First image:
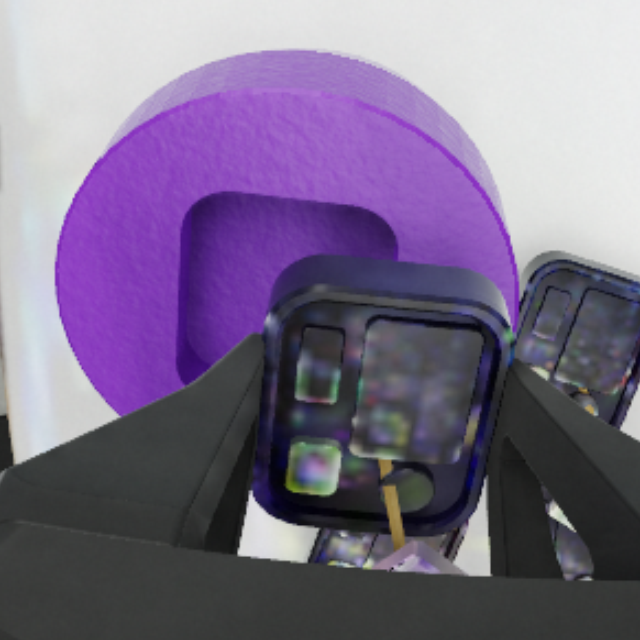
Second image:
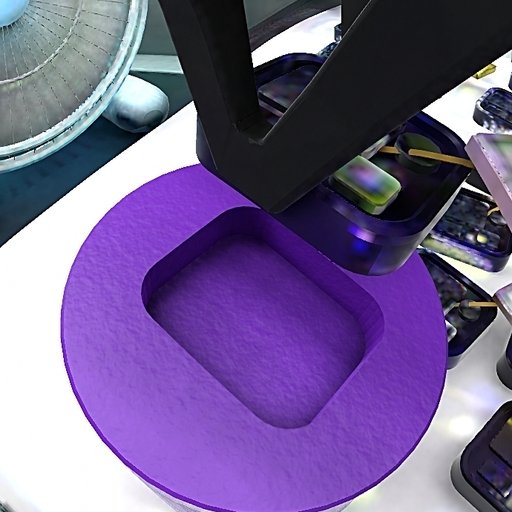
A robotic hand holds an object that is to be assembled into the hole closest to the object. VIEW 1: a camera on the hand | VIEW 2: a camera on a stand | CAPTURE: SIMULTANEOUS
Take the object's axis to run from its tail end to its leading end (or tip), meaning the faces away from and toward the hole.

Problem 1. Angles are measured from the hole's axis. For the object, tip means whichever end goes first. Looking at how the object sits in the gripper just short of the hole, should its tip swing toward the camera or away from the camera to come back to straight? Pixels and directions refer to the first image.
Its tip should swing 4° toward the camera.
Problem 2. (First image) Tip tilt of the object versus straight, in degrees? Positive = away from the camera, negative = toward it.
+4°
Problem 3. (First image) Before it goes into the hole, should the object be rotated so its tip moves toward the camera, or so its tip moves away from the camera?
It should be rotated so its tip moves toward the camera.
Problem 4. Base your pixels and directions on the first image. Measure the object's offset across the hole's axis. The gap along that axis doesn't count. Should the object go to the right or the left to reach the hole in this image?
The left
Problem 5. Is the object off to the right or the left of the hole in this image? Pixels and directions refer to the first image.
The right
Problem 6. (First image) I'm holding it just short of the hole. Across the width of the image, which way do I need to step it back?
To the left.
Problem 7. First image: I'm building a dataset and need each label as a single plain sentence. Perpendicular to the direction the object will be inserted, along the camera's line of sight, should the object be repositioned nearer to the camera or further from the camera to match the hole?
It should be repositioned further from the camera.
